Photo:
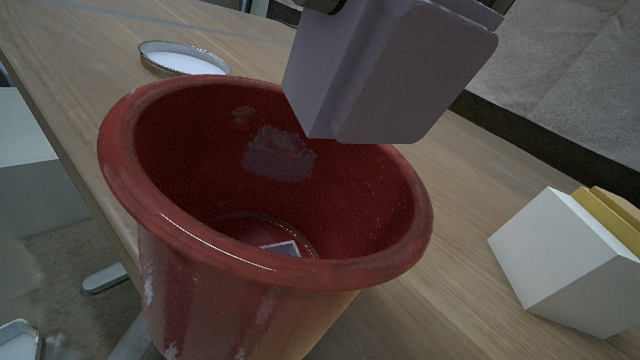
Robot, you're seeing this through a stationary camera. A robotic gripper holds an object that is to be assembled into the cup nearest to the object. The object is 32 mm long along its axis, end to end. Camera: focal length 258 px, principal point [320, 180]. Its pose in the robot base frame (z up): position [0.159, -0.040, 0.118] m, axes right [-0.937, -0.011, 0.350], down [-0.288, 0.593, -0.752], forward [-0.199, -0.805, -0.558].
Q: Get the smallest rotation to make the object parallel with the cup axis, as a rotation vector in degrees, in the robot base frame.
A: [9, 1, 0]
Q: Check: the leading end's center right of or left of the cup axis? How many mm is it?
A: right, 10 mm
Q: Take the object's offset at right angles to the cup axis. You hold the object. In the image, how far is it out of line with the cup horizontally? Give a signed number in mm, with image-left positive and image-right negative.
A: -10 mm
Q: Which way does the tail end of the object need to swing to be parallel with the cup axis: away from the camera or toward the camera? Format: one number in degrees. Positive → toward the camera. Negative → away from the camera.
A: -9
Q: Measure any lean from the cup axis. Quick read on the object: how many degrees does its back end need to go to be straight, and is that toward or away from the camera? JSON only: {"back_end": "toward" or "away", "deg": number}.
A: {"back_end": "away", "deg": 9}
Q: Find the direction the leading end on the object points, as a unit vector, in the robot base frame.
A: [0.02, -0.16, -0.99]
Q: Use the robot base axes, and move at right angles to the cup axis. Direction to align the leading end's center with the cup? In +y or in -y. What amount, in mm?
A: -y, 5 mm
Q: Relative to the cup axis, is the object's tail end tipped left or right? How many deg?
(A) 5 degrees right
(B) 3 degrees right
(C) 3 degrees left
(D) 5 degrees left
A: B
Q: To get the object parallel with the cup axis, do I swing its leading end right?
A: yes
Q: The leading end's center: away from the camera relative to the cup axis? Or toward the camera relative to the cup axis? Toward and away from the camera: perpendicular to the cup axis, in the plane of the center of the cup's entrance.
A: toward
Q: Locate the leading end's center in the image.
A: [347, 114]
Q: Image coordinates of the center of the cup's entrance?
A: [297, 140]
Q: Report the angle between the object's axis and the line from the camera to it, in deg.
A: 63 degrees
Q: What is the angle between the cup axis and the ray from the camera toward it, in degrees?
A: 62 degrees
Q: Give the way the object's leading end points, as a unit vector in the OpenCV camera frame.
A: [-0.36, 0.64, 0.67]
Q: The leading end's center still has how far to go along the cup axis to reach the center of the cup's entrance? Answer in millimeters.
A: 15 mm
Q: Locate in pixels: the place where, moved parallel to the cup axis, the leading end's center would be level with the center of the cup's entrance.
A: [326, 159]
